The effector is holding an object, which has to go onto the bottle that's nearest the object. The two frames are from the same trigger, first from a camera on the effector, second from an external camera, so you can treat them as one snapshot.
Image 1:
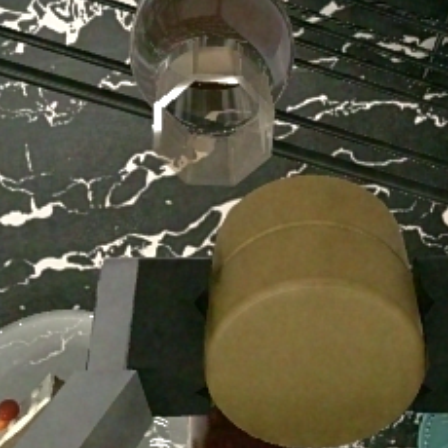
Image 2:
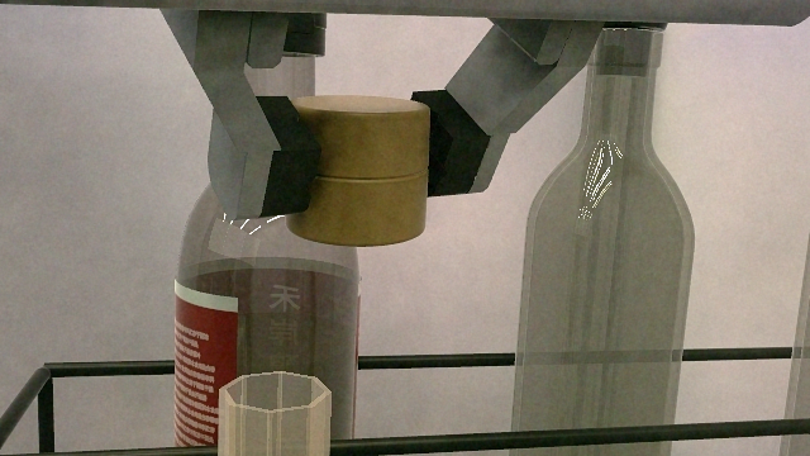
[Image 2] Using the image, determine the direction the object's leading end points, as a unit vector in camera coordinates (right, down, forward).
[-0.04, 0.96, 0.28]
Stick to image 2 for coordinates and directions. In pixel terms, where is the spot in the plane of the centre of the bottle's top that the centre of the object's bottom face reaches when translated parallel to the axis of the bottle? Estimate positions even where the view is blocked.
(349, 391)
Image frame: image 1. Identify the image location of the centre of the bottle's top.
(213, 131)
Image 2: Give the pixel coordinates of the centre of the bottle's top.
(275, 390)
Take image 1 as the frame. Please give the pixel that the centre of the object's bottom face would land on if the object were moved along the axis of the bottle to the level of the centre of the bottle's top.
(289, 161)
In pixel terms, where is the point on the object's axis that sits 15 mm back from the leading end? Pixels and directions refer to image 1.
(312, 316)
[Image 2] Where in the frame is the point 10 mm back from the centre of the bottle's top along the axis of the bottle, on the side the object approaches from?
(276, 346)
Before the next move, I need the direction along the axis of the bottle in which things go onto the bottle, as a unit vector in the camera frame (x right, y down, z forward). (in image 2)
[-0.05, 0.99, 0.16]
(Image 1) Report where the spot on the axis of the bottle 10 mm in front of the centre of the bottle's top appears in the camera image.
(213, 151)
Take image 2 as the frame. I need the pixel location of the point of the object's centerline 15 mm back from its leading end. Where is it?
(357, 156)
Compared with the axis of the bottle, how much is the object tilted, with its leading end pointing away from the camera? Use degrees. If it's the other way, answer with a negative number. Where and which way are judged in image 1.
-5
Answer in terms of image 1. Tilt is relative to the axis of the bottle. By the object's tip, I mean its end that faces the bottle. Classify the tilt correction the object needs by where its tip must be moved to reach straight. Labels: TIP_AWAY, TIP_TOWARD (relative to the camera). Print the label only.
TIP_AWAY
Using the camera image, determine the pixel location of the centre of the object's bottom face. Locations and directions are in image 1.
(309, 254)
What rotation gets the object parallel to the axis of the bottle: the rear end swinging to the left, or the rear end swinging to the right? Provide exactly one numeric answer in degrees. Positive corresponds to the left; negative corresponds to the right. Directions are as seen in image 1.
-4
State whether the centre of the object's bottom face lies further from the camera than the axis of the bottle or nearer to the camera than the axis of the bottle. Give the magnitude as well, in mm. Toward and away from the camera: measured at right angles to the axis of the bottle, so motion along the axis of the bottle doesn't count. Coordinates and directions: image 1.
8.0 mm further
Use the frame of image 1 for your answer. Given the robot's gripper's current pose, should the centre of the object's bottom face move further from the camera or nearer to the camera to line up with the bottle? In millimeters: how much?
8.0 mm nearer
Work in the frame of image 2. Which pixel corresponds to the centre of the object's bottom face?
(355, 226)
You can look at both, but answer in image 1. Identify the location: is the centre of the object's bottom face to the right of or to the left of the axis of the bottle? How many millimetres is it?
13.7 mm right
